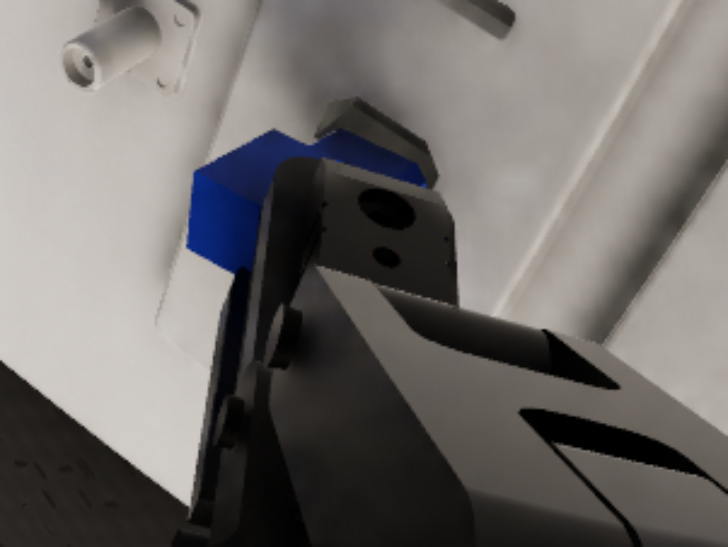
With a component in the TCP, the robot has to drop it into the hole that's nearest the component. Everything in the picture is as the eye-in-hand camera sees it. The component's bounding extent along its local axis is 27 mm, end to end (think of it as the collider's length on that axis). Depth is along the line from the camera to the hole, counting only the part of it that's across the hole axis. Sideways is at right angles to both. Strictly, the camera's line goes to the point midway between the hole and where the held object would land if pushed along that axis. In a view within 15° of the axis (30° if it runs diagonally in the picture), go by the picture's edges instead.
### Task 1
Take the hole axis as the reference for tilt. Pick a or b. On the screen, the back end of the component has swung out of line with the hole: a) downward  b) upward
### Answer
b
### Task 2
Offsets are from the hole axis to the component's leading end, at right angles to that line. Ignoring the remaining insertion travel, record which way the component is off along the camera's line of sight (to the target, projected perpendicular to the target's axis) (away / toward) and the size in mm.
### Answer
Away, 2.1 mm
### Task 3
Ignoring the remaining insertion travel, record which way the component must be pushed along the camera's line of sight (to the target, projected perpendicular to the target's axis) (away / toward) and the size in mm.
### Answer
Toward, 2.1 mm
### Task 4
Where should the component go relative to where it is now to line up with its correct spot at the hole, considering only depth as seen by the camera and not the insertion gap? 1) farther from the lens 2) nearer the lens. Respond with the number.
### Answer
2
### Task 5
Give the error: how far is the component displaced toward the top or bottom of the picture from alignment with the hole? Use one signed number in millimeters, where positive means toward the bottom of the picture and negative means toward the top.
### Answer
+1.8 mm
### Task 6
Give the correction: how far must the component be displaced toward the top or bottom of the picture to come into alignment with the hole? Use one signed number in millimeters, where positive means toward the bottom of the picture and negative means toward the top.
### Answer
-1.8 mm
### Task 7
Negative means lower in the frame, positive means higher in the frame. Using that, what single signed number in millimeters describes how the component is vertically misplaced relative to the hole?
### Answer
-1.8 mm
